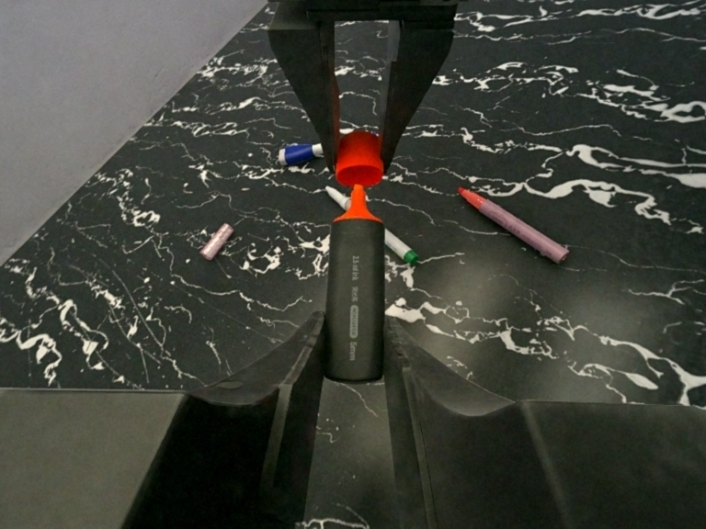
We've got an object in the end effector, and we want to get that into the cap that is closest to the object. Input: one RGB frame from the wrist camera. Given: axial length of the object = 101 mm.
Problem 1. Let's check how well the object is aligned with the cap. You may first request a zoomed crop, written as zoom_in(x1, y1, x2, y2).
zoom_in(320, 130, 420, 230)
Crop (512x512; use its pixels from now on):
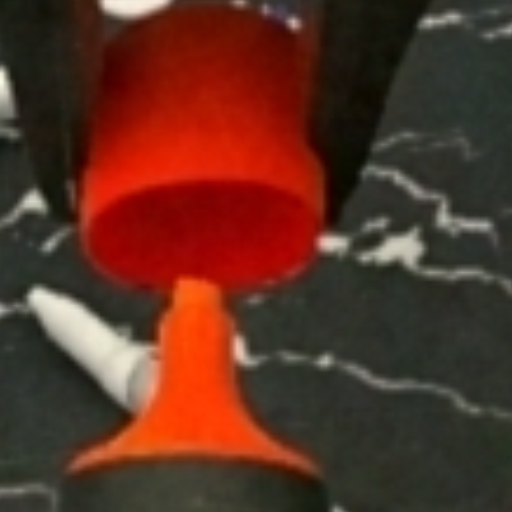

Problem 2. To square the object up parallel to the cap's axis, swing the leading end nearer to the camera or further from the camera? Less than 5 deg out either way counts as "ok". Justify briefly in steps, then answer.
If it were straight, the object would be seen about 43° from end-on
It's seen about 50° from end-on
Its back end leans 50 - 43 = 7° further from the camera, so its leading end points nearer to the camera
So: Further

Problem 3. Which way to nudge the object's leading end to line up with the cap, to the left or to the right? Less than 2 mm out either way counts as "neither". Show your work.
Leading end at [198, 278], cap at [202, 238]
Gap along the axis ≈ 11.2 mm
Pushed straight in, it lands at [198, 205]
Its miss has a component of 4.2 px to the left
Scale that way ≈ 9.09 px/mm
Offset = 4.2 / 9.09 = 0.5 mm
So: neither

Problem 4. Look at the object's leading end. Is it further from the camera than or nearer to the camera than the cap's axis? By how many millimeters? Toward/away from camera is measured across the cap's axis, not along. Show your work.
Leading end at [198, 278], cap at [202, 238]
Gap along the axis ≈ 11.2 mm
Pushed straight in, it lands at [198, 205]
Its miss has a component of 32.5 px nearer to the camera
Scale that way ≈ 7.16 px/mm
Offset = 32.5 / 7.16 = 4.5 mm
So: 4.5 mm nearer

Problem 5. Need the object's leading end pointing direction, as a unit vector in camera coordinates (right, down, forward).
[0.03, -0.90, 0.44]

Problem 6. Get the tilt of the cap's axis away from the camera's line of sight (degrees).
42

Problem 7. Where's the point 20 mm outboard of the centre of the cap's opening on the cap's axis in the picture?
[202, 370]

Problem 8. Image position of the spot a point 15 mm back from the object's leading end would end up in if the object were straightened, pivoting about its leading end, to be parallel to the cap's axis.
[197, 384]

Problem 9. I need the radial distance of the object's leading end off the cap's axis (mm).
4.6
